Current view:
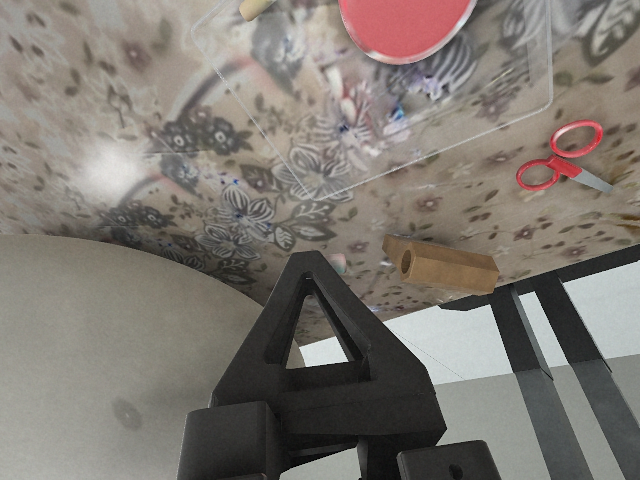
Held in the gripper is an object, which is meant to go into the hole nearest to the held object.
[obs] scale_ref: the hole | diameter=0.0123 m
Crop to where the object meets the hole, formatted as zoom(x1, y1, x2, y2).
zoom(310, 210, 460, 360)
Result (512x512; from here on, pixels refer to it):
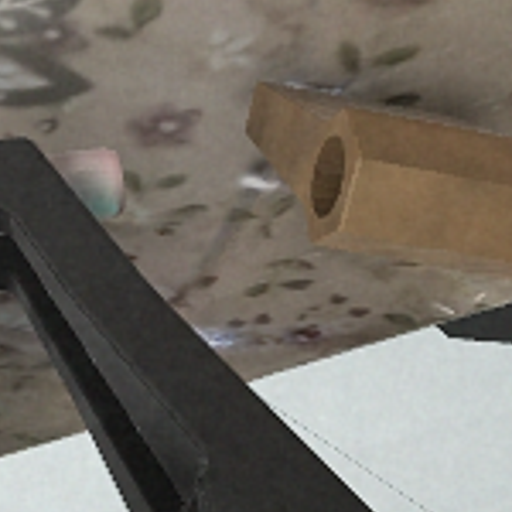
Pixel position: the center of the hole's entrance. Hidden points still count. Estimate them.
(327, 176)
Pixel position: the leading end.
(118, 181)
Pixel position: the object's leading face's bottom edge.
(122, 217)
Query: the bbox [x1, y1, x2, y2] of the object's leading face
[111, 146, 126, 217]
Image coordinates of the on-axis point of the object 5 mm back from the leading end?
(85, 186)
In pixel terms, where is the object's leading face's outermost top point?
(114, 146)
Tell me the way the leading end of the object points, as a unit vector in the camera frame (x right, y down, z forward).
[0.99, -0.12, 0.08]
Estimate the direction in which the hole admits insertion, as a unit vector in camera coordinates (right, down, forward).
[0.98, 0.18, 0.05]
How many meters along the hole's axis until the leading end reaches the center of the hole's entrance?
0.029 m
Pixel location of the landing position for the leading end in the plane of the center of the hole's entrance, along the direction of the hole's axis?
(304, 215)
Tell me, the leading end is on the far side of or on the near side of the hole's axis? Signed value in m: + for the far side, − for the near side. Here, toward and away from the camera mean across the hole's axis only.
0.007
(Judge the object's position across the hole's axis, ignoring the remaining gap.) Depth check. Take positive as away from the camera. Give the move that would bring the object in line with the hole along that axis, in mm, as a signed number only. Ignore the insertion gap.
-7
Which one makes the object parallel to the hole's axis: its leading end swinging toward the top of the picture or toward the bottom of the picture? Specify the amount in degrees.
17 degrees down
